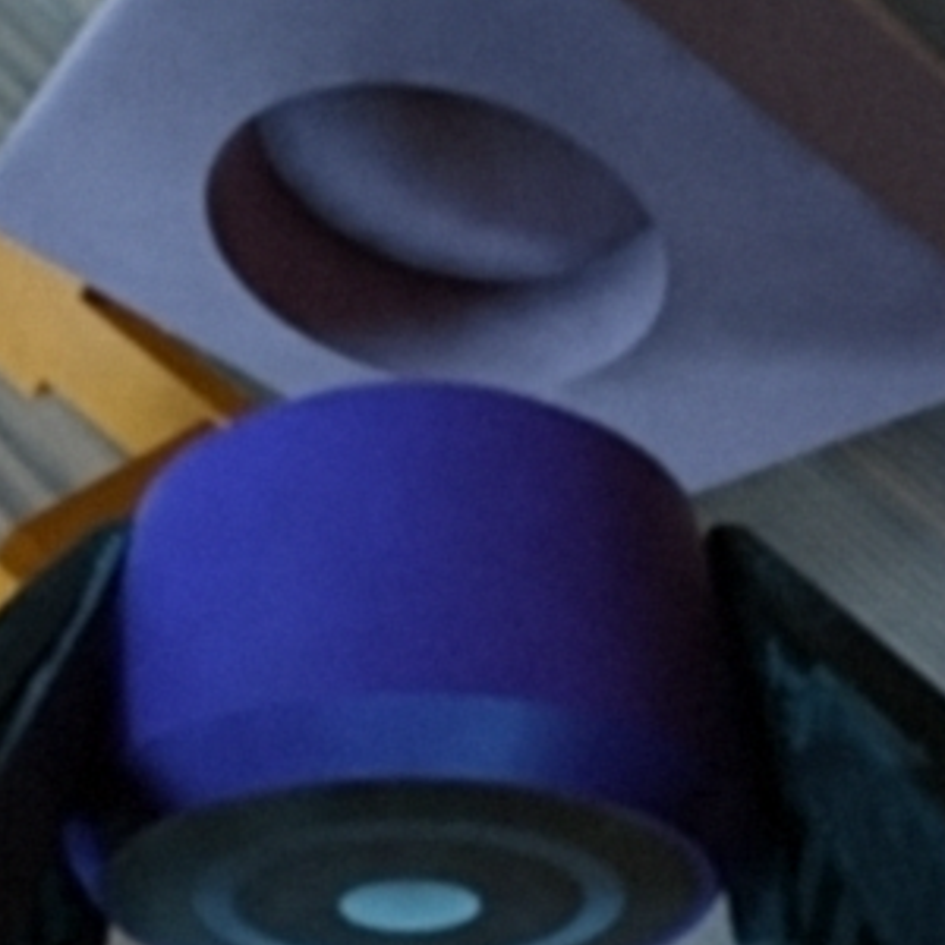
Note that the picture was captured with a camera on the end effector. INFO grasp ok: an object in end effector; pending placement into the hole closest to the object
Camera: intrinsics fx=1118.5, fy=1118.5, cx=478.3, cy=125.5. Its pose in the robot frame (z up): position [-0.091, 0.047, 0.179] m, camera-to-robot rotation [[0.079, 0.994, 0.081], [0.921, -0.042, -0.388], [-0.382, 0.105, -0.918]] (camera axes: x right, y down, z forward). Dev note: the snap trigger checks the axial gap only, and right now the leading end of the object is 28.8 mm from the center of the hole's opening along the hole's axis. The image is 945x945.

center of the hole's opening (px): (430, 256)
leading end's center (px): (420, 532)
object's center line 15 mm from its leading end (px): (415, 716)
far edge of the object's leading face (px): (391, 656)
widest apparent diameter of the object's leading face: 514 px
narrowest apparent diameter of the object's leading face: 291 px
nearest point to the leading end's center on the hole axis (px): (358, 520)
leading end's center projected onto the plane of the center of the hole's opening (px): (481, 265)
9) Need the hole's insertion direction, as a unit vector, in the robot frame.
[-0.62, -0.08, -0.78]
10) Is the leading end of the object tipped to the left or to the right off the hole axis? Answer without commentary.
left
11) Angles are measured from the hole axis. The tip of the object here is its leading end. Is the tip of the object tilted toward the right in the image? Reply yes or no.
no
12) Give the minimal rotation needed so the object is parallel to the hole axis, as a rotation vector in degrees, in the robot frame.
[10, 3, -8]
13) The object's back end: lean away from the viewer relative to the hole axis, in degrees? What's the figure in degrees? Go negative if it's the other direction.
-8
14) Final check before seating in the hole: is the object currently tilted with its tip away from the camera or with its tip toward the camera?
It is tilted with its tip 8° away from the camera.
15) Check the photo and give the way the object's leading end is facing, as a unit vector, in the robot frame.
[-0.55, -0.29, -0.78]
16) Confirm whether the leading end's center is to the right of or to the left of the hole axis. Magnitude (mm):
5.3 mm right
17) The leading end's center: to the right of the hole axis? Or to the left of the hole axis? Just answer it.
right
